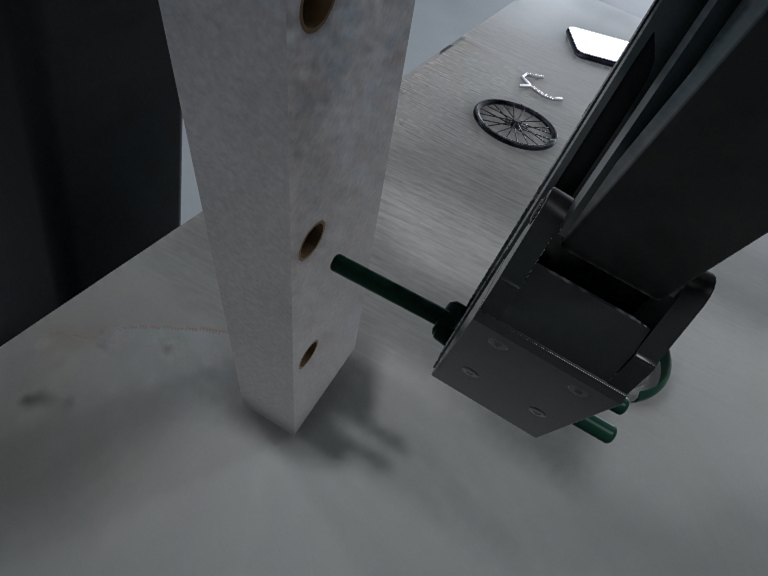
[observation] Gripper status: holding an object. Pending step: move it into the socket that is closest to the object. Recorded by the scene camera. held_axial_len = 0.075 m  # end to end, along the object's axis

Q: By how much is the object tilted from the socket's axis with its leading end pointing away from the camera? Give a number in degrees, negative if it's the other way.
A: -4

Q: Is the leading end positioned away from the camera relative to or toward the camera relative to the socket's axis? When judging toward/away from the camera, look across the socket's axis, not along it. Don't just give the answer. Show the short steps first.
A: Leading end at (332, 260), socket at (312, 240)
Gap along the axis ≈ 5.7 mm
Pushed straight in, it lands at (312, 249)
Its miss has a component of 4.7 px away from the camera
Scale that way ≈ 1.35 px/mm
Offset = 4.7 / 1.35 = 3.5 mm
So: away

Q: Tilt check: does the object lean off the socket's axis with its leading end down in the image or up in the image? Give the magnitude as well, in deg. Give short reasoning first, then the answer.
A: Leading end at (332, 260)
50 mm back along its center line: (522, 367)
If it were straight, that would be at (524, 367)
The difference has a component of 1.6 px down in the image
At about 4.48 px/mm, that's 1.6 / 4.48 = 0.4 mm
Its rear end leans asin(0.4 / 50) = 0° that way
So: 0 deg

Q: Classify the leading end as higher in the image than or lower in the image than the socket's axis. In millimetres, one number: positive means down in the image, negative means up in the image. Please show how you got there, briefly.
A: Leading end at (332, 260), socket at (312, 240)
Gap along the axis ≈ 5.7 mm
Pushed straight in, it lands at (312, 249)
Its miss has a component of 7.1 px down in the image
Scale that way ≈ 4.28 px/mm
Offset = 7.1 / 4.28 = 1.7 mm
So: 1.7

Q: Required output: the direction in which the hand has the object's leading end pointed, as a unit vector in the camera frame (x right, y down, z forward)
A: [-0.87, -0.49, 0.11]
